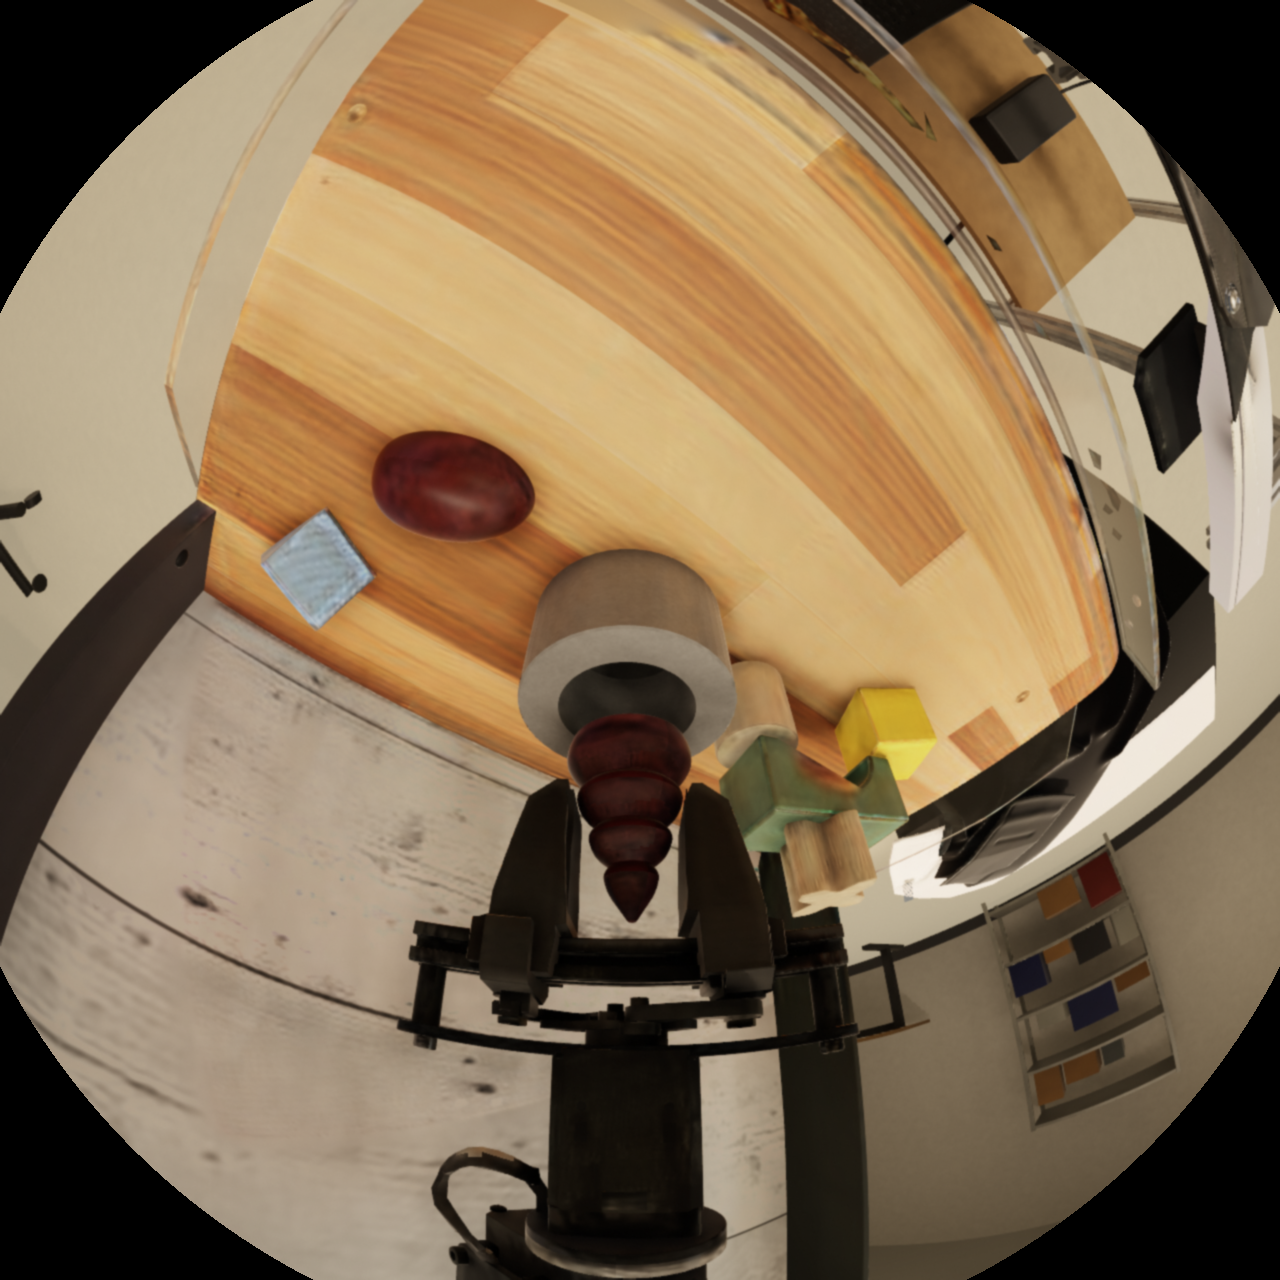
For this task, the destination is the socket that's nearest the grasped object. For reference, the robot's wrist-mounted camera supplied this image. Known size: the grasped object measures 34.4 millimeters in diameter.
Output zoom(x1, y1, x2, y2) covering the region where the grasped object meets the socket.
zoom(380, 590, 760, 970)
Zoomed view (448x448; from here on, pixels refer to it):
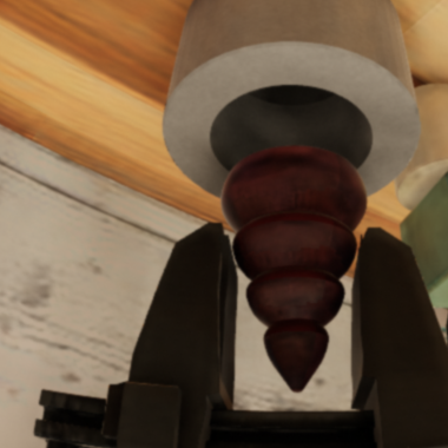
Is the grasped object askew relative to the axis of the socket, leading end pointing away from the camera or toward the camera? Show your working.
If it were straight, the grasped object would be seen about 53° from end-on
It's seen about 57° from end-on
Its back end leans 57 - 53 = 4° away from the camera, so its leading end points toward the camera
Final answer: Toward
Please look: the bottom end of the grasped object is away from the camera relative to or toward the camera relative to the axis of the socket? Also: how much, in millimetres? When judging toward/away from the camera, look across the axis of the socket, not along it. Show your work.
Leading end at [293, 177], socket at [291, 143]
Gap along the axis ≈ 4.6 mm
Pushed straight in, it lands at [293, 162]
Its miss has a component of 18.8 px away from the camera
Scale that way ≈ 2.6 px/mm
Offset = 18.8 / 2.6 = 7.2 mm
Final answer: Away, 7.2 mm
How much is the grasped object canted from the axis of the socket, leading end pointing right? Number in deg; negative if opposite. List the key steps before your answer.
Leading end at [293, 177]
50 mm back along its center line: [296, 380]
If it were straight, that would be at [293, 376]
The difference has a component of 3.7 px right
At about 5.07 px/mm, that's 3.7 / 5.07 = 0.7 mm
Its back end leans asin(0.7 / 50) = 1° that way, so its leading end points left
Final answer: -1
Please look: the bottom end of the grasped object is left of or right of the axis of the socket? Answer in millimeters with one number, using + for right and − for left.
0.6
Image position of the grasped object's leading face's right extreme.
[355, 176]
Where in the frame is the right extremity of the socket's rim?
[372, 143]
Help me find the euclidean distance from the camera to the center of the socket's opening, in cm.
14.0 cm
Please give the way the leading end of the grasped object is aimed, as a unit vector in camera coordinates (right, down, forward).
[-0.02, -0.71, 0.70]
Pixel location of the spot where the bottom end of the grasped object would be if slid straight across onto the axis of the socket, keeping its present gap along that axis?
[291, 158]
